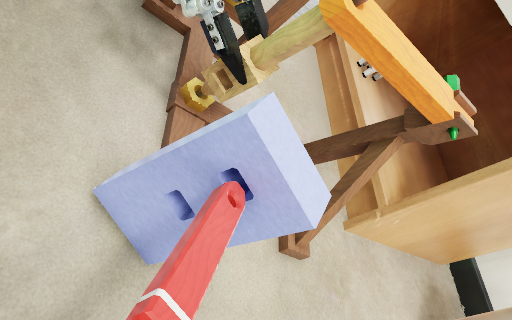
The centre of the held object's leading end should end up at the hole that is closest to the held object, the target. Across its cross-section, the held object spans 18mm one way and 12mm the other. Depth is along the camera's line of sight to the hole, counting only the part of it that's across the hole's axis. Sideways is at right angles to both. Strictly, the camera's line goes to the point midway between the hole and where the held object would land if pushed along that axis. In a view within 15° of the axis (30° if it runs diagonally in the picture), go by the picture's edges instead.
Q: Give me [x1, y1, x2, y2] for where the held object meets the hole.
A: [140, 150, 260, 270]
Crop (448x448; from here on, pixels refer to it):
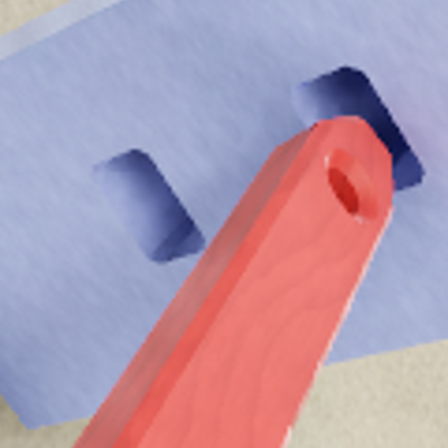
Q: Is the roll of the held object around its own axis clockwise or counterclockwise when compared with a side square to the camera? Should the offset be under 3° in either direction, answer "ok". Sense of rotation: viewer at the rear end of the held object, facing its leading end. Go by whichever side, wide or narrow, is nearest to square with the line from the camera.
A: clockwise
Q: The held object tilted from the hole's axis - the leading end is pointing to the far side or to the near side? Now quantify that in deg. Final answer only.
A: far side, 14°
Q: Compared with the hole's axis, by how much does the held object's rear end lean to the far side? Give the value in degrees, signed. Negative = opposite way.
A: -14
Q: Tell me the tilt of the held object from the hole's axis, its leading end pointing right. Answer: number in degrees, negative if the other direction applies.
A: -6
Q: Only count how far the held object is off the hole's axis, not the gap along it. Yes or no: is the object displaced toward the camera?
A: No
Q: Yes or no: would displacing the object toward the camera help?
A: Yes
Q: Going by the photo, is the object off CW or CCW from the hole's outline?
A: It's off 6° CCW.
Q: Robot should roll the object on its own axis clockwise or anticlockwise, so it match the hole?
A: clockwise
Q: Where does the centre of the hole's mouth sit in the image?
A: (356, 135)
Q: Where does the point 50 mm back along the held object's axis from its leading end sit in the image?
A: (247, 334)
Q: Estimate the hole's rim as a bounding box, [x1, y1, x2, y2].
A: [283, 61, 431, 204]
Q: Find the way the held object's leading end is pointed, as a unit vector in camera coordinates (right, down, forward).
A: [0.20, -0.37, 0.91]
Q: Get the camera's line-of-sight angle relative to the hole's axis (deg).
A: 44°
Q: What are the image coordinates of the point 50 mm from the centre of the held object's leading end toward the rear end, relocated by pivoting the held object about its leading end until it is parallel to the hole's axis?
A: (166, 360)
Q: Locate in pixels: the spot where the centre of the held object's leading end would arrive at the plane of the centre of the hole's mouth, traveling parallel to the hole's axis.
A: (355, 145)
